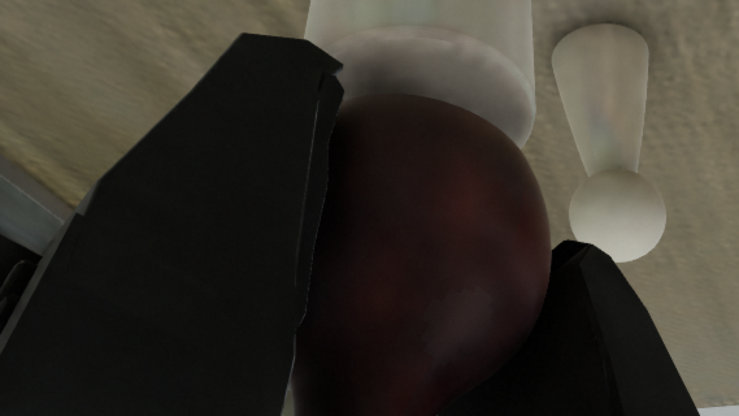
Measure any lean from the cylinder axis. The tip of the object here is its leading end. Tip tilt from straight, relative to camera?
4.7° away from the camera.
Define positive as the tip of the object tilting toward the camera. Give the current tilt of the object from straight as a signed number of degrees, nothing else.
-4.7
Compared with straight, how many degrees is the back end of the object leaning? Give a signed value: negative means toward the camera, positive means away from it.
-4.7°
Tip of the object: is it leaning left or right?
Right.
